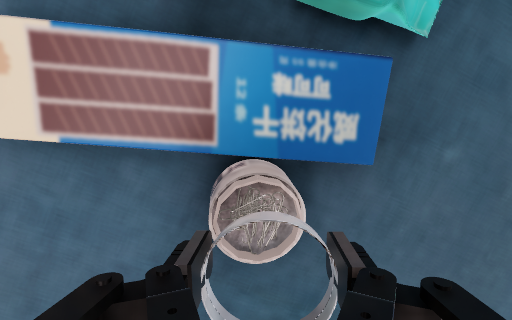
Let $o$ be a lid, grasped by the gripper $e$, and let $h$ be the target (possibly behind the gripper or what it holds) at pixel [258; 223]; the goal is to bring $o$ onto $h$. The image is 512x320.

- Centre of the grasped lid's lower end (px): [268, 270]
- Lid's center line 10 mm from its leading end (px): [268, 282]
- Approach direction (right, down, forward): [-0.11, -0.23, 0.97]
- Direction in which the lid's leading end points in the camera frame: [0.04, -0.15, 0.99]
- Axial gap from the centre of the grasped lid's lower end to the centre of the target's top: 33.1 mm
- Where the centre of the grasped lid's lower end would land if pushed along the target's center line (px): [260, 237]
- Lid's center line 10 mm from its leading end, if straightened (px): [272, 284]
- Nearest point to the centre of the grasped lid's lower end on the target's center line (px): [267, 254]
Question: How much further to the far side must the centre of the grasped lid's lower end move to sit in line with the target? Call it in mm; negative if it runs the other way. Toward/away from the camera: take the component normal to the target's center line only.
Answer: -8.5
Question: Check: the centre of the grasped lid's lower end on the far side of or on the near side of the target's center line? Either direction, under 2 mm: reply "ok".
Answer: Far side
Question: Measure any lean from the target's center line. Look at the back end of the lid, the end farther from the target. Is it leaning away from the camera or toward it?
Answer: Toward it
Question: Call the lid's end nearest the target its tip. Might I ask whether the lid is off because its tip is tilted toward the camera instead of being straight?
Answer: No
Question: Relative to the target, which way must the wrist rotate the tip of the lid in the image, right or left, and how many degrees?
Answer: Left, 7 degrees
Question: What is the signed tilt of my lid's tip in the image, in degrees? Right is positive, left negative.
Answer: 7°
